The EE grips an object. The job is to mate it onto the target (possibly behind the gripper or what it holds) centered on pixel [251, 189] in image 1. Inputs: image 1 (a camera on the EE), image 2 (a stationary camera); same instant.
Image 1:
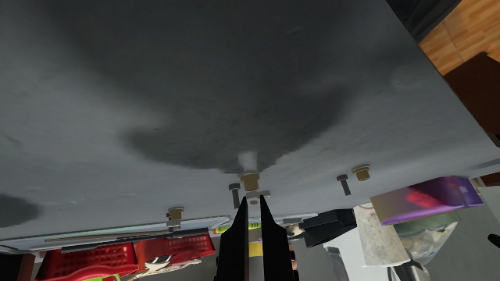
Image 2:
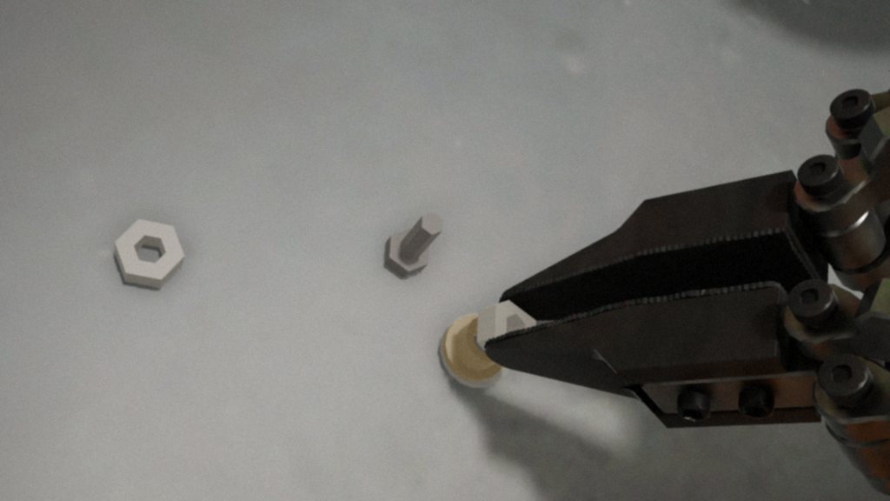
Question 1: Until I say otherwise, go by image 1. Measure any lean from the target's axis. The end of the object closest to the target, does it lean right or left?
It leans right.
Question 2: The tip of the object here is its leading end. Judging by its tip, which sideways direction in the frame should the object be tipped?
Left
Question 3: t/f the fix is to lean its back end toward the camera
false
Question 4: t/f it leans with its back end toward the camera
true
